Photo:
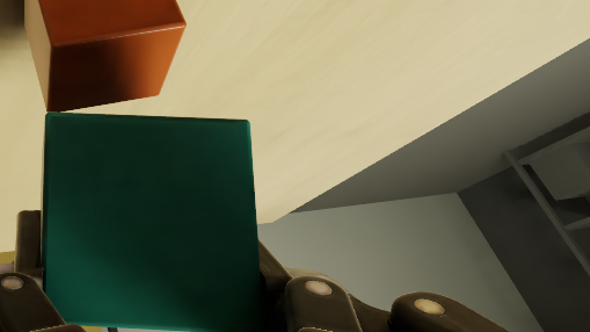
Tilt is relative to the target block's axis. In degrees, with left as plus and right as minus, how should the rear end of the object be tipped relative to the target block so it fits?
-17°
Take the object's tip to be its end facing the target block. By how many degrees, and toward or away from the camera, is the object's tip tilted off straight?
11 degrees, toward the camera.
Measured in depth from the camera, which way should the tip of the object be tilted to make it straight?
Away from the camera
